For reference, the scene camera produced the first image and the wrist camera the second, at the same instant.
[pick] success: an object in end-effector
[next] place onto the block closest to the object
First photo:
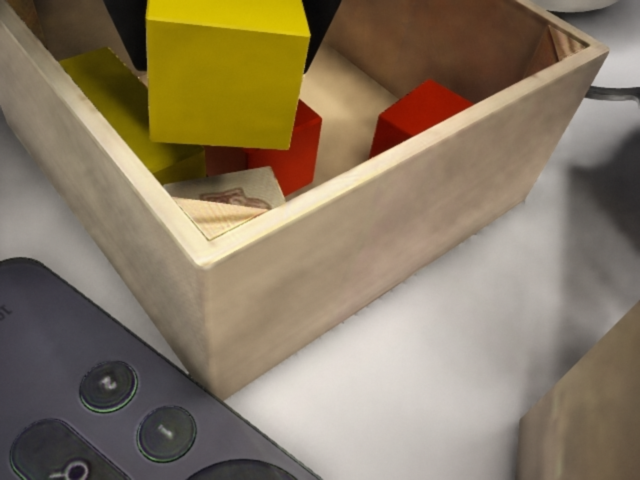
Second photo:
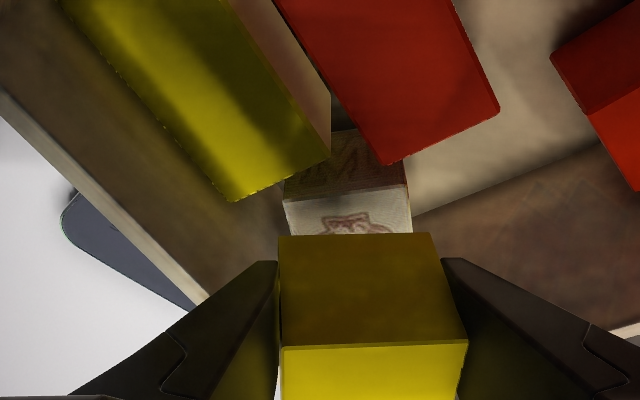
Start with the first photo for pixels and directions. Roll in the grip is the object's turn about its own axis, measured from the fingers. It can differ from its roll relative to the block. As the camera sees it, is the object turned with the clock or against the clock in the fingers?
with

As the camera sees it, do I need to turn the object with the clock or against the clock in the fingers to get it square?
against

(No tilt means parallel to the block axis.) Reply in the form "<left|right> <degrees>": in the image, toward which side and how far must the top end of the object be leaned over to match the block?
left 5

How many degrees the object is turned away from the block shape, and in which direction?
12° clockwise

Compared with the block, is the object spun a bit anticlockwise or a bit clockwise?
clockwise

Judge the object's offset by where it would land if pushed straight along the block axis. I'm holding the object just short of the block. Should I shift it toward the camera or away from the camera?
I should shift it toward the camera.

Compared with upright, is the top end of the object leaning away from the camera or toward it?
away

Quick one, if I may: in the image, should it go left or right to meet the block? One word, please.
right

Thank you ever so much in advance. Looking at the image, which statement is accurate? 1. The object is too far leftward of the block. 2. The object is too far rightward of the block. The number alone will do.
1
